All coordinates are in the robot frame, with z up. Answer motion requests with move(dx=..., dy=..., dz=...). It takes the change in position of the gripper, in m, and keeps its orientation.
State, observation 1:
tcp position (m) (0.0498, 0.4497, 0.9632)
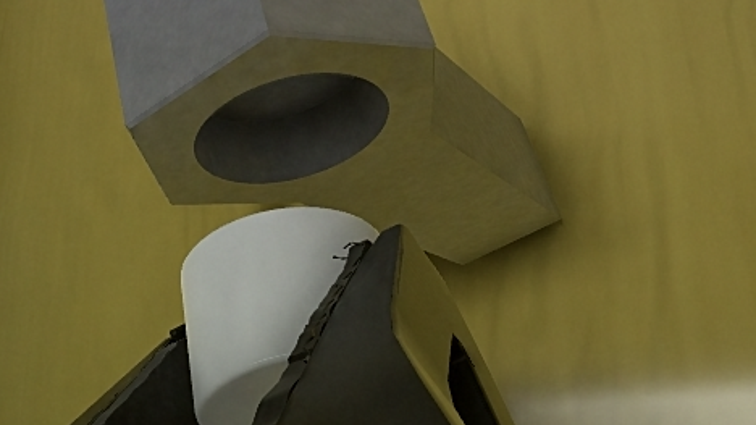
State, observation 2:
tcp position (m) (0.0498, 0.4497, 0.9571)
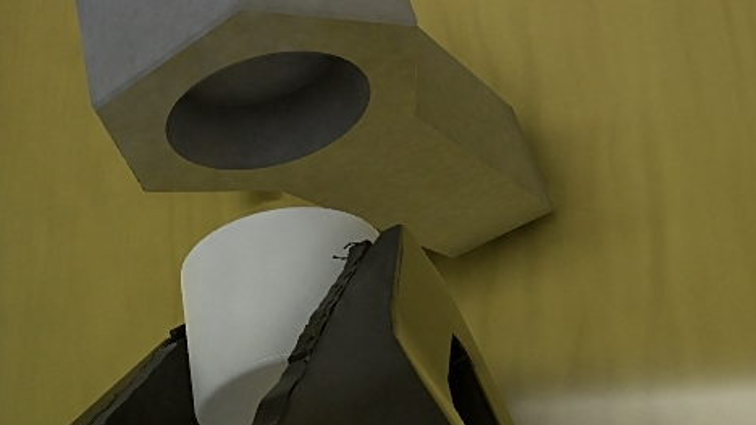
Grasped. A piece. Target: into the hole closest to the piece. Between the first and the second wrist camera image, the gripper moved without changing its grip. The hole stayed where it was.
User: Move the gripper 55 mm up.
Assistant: move(dx=0.0000, dy=0.0000, dz=0.0550)
